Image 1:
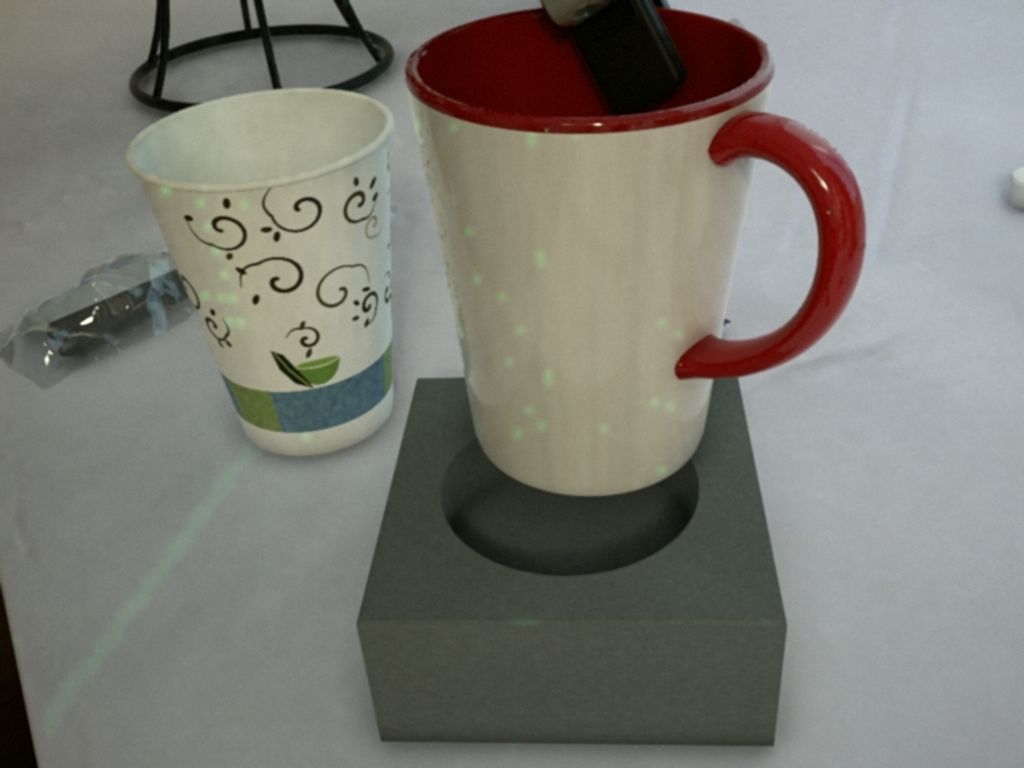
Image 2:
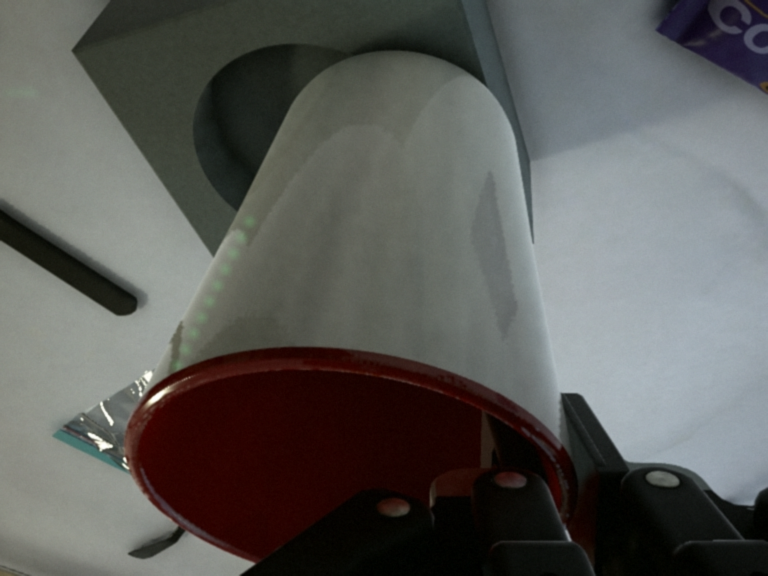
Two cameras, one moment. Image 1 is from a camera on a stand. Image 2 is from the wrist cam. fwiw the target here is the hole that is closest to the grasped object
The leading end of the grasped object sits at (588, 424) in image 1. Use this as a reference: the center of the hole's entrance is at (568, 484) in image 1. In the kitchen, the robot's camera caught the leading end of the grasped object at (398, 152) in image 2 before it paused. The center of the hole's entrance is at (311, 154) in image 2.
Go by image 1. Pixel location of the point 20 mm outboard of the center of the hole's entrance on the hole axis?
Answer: (565, 425)
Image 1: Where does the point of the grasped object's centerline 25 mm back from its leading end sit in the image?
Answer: (588, 353)
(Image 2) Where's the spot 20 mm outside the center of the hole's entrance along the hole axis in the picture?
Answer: (299, 197)
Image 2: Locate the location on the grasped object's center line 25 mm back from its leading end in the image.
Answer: (390, 209)
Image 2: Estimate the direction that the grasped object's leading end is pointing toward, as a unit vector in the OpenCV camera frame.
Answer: [0.10, -0.73, 0.68]
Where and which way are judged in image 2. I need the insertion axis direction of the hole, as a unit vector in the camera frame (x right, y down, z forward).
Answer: [0.10, -0.71, 0.69]
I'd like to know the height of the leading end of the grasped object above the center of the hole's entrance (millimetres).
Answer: 1
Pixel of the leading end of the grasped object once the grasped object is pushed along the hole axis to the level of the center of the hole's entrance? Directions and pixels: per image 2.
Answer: (399, 149)
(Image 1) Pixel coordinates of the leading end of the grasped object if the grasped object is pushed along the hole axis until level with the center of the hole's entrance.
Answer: (588, 428)
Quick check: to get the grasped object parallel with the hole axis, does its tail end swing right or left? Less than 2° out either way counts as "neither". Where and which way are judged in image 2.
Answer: neither
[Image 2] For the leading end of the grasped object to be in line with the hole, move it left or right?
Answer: left
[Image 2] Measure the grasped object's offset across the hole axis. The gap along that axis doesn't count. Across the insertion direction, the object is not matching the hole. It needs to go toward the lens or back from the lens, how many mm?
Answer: Back from the lens, 9 mm.
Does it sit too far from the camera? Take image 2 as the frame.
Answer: No.
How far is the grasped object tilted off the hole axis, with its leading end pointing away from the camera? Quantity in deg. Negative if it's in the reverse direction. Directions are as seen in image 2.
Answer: -1
